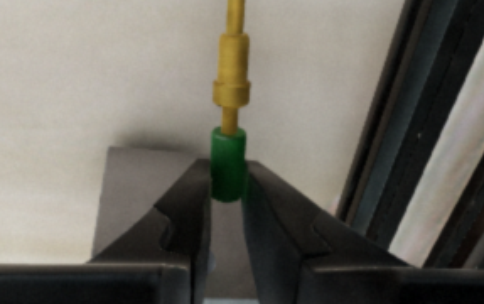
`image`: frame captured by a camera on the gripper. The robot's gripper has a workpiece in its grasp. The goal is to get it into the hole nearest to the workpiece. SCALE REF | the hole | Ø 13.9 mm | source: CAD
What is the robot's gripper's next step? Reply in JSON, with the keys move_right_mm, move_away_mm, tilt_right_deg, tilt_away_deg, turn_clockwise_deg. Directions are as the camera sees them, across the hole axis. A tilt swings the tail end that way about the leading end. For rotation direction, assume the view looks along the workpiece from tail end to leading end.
{"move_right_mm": -4.3, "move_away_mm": -6.3, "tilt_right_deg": 10, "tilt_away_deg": -5, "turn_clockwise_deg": 0}
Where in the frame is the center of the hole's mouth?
x=193, y=258
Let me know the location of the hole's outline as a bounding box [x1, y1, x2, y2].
[171, 241, 215, 277]
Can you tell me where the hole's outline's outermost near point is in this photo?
x=188, y=276
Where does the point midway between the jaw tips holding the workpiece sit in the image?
x=225, y=179
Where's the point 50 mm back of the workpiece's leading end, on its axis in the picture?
x=235, y=13
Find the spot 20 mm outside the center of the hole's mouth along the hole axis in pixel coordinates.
x=205, y=210
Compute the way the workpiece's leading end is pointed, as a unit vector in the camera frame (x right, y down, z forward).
[-0.01, 0.90, 0.44]
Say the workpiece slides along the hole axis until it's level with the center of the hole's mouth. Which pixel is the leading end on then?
x=210, y=248
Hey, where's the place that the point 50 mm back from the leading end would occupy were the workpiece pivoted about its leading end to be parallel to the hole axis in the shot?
x=273, y=21
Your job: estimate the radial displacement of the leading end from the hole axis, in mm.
8 mm
